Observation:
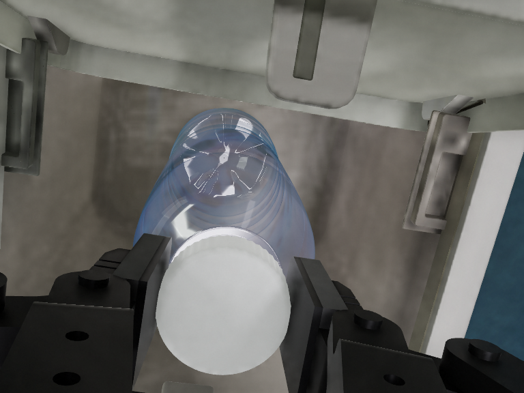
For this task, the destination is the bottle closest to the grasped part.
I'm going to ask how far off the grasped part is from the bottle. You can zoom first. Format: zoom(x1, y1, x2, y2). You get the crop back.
zoom(110, 190, 310, 390)
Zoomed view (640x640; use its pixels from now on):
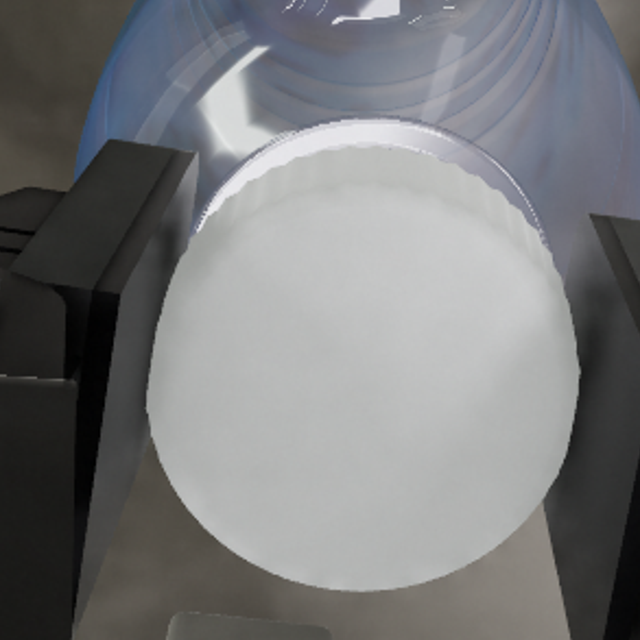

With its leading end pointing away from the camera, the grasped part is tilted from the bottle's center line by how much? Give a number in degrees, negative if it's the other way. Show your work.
If it were straight, the grasped part would be seen about 27° from end-on
It's seen about 21° from end-on
Its rear end leans 27 - 21 = 6° closer to the camera, so its leading end points farther from the camera
Answer: 6

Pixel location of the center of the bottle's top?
(369,295)

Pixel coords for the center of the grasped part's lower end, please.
(367,342)

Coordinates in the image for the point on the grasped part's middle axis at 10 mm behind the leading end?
(364,393)

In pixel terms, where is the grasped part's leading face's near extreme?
(365,143)

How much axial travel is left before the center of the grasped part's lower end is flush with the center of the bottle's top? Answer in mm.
8.2 mm

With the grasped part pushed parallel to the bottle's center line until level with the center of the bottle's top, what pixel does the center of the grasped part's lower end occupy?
(366,295)

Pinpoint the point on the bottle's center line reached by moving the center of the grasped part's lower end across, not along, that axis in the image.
(369,341)

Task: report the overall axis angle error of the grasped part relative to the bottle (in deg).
7°
